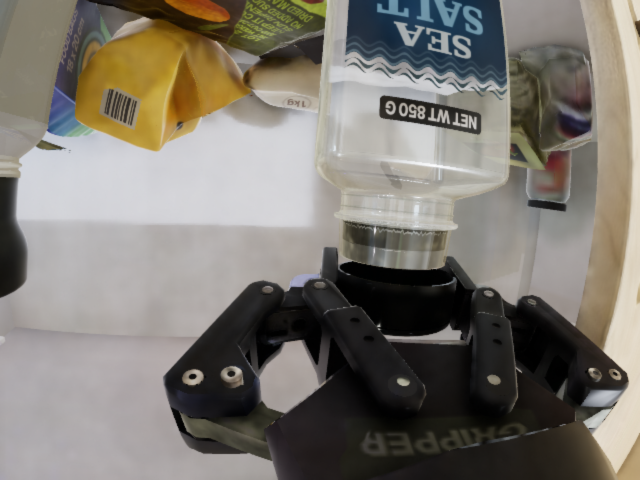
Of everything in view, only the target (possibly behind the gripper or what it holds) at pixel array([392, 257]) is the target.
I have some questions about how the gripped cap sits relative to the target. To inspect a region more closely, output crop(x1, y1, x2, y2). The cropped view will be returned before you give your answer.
crop(290, 170, 500, 380)
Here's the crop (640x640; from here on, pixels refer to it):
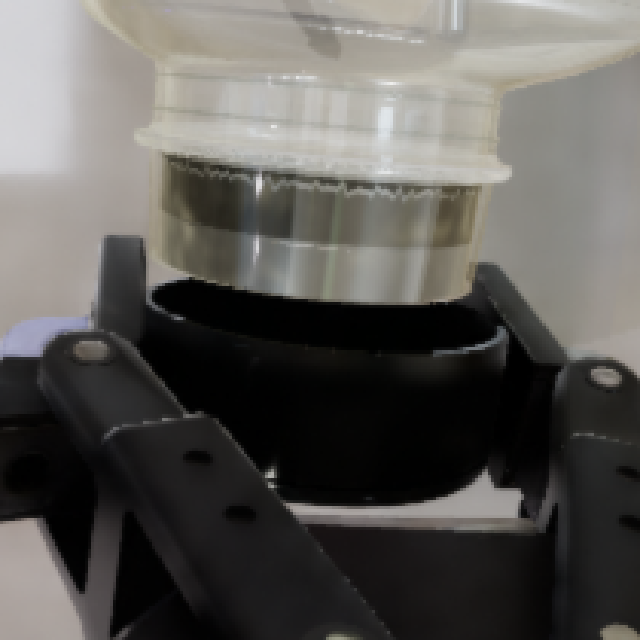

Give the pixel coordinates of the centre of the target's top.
(311, 267)

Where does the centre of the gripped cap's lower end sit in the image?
(325, 308)

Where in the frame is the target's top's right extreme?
(472, 285)

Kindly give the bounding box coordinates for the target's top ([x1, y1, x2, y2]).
[148, 239, 470, 305]

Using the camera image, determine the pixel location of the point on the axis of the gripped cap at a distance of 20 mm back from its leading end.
(309, 437)

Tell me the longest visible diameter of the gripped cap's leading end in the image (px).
370 px

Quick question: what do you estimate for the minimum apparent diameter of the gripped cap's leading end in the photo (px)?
73 px

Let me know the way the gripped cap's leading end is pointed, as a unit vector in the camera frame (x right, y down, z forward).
[0.07, -0.99, -0.12]

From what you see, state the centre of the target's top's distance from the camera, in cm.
15.1 cm

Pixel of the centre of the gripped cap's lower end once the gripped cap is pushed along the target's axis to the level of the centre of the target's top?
(329, 273)

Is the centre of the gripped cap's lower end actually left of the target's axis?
No

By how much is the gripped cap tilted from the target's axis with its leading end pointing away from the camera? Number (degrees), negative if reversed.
1

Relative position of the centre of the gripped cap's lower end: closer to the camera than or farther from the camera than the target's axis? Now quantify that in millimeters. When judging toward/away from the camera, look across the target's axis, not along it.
Hard to tell from this view: somewhere between 7 mm closer and 5 mm farther. I'd look again from closer, or from another side.

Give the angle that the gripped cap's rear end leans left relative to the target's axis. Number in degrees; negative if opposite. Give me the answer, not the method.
0
